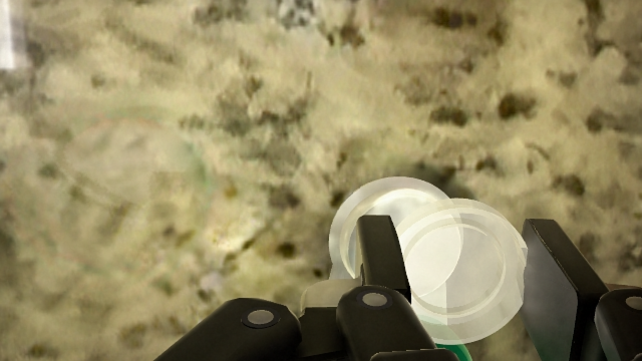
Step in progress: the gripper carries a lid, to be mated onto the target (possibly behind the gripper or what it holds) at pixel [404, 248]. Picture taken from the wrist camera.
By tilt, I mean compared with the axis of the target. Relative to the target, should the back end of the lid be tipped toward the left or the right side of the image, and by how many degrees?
Toward the right side, 5 degrees

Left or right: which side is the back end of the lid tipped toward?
Left

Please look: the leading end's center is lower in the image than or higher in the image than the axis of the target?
Lower

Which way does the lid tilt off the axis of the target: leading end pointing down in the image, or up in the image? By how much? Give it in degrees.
Up, 9°

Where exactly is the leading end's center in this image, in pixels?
[451, 263]

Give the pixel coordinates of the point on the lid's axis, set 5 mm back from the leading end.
[455, 273]

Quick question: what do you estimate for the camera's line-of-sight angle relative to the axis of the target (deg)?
20°

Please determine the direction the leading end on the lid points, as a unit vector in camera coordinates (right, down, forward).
[-0.03, -0.33, 0.94]

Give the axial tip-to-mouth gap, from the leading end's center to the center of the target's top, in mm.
6 mm

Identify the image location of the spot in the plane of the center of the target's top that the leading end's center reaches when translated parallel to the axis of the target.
[443, 256]
